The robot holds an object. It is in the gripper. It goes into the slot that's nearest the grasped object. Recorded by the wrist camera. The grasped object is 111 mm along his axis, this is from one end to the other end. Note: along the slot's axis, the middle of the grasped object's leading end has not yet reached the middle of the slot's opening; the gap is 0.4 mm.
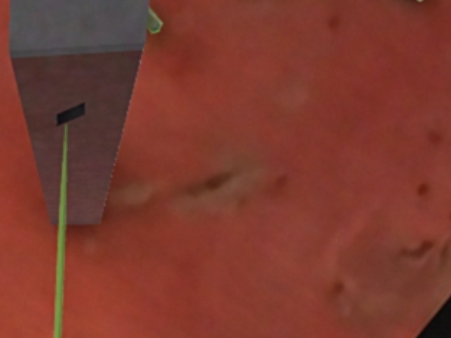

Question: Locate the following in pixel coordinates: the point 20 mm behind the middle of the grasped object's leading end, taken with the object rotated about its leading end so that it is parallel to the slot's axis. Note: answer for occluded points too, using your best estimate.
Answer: (60, 254)

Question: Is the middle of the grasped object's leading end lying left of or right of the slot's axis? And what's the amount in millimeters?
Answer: 0.5 mm left

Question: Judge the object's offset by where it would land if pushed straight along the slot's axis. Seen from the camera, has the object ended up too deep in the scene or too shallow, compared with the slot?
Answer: Too deep

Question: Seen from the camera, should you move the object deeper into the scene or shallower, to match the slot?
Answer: Shallower

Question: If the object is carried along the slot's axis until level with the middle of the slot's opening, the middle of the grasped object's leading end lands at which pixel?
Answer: (66, 120)

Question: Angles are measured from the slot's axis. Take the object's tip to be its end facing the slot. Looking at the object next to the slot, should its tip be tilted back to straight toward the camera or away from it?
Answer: Its tip should be tilted back toward the camera.

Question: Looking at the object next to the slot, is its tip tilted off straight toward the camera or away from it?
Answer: Its tip is tilted off away from the camera.
